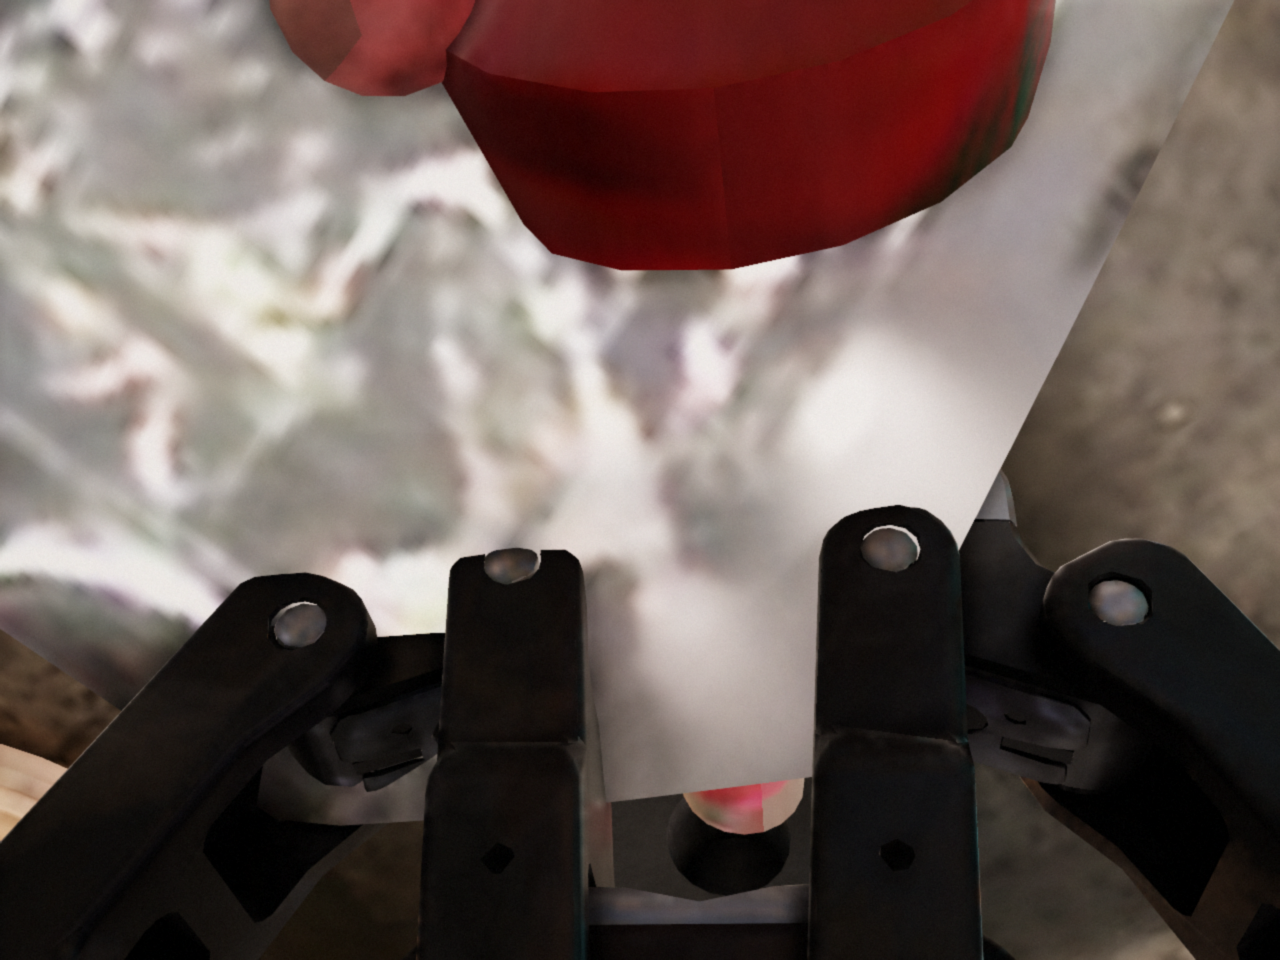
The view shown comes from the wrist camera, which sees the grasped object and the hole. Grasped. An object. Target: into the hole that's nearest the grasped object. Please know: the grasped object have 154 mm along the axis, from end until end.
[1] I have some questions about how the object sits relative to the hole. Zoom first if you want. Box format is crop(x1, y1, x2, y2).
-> crop(580, 610, 930, 960)
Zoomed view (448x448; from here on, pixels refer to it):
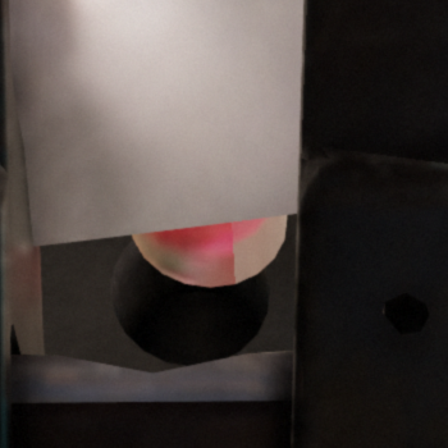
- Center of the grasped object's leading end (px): [207, 218]
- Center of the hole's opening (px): [189, 290]
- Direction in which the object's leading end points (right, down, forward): [0.10, 0.67, 0.74]
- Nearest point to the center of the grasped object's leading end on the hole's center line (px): [169, 167]
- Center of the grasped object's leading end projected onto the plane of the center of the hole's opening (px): [223, 337]

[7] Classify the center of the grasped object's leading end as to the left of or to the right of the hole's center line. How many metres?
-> 0.004 m right

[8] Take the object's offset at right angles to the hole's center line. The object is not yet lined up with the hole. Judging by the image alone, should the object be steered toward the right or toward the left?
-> Toward the left

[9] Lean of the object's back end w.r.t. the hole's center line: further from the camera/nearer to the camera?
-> Further

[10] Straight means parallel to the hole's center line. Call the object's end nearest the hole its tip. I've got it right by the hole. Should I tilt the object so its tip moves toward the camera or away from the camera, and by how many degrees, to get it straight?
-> Tip away from the camera, 7°

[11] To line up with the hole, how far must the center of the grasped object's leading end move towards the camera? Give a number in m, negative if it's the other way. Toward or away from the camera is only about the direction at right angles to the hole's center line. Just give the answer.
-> -0.007
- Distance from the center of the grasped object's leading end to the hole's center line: 0.008 m
